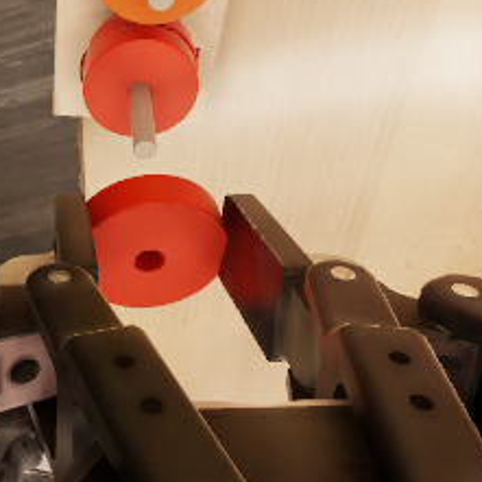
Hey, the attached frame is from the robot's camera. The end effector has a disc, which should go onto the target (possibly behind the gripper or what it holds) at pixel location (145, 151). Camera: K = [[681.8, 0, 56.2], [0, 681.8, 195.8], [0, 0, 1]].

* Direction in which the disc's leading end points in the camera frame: [-0.06, -0.67, 0.74]
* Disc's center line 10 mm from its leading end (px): [152, 259]
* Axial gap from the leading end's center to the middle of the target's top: 32.8 mm

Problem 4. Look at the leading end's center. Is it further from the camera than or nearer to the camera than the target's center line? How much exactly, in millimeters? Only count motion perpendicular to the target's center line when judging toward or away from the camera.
Nearer, 0.9 mm

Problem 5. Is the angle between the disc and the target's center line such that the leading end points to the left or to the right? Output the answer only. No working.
Left

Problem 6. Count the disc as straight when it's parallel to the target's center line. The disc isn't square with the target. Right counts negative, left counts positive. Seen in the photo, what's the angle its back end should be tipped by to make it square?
5°
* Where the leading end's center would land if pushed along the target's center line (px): [137, 149]
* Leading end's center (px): [145, 229]
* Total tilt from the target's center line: 5 deg
